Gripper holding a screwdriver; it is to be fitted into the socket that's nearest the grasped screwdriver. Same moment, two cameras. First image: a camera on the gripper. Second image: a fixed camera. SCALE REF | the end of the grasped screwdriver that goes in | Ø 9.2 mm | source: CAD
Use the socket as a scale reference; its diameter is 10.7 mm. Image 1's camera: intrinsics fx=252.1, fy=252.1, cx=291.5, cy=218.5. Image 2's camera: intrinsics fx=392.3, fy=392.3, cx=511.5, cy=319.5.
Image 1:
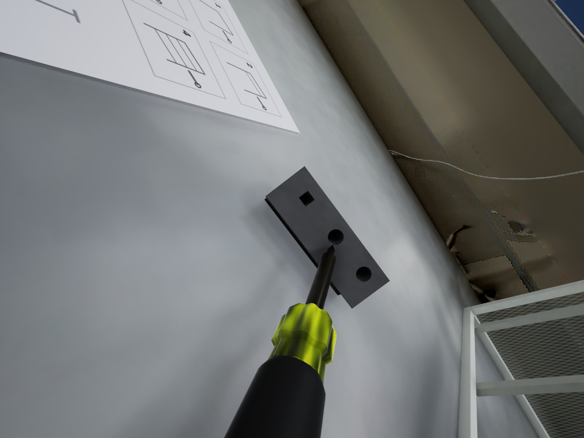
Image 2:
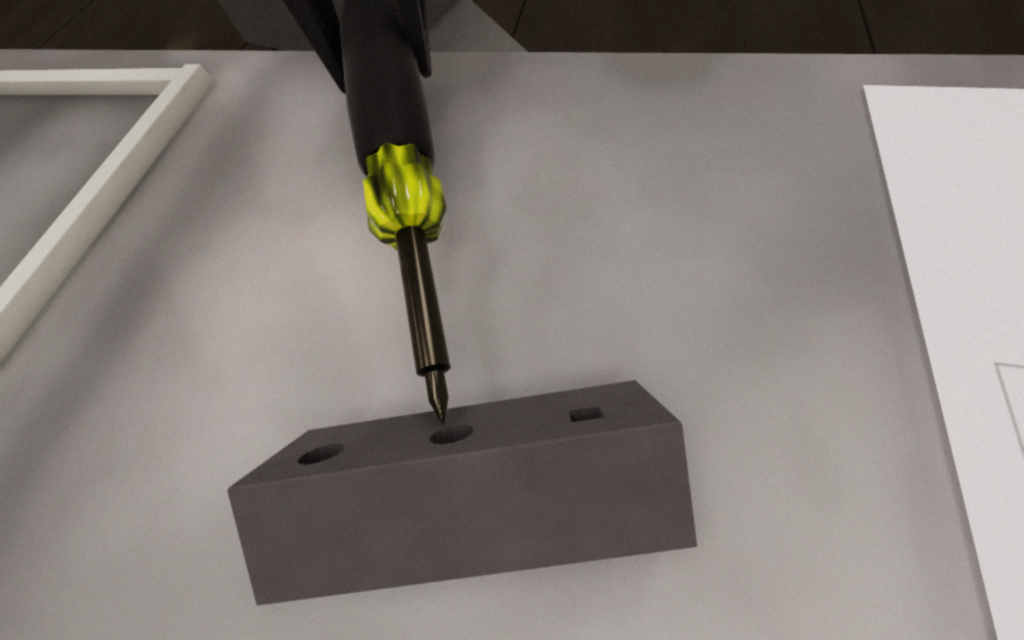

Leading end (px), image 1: x=332, y=244
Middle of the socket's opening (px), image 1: x=335, y=237
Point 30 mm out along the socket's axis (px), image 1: x=346, y=246
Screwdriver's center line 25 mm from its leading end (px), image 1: x=325, y=268
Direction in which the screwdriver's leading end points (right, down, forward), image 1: [0.30, -0.47, 0.83]
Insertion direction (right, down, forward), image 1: [-0.02, -0.09, 1.00]
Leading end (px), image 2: x=443, y=426
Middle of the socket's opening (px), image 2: x=451, y=434
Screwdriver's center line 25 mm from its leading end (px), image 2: x=427, y=336
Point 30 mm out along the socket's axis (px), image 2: x=428, y=310
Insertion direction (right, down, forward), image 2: [0.16, 0.98, 0.11]
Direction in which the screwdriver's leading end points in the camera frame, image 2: [0.24, 0.88, -0.40]
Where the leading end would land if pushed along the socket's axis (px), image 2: x=443, y=428
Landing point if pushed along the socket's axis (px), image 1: x=332, y=244
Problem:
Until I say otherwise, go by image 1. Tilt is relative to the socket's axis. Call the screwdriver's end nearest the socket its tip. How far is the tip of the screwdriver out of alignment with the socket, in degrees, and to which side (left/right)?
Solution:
19 degrees, right
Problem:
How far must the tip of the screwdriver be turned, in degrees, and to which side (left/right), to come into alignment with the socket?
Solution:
19 degrees, left
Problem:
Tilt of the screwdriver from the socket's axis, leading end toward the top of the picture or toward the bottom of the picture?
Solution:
Up
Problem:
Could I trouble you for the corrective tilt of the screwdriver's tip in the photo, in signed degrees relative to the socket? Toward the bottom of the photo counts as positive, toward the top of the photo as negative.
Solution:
+23°
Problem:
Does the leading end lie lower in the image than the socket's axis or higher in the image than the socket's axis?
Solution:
Lower
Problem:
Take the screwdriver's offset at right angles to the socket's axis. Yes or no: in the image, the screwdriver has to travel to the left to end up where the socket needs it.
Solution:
No
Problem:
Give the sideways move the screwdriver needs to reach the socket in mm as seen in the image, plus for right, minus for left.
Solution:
+2 mm
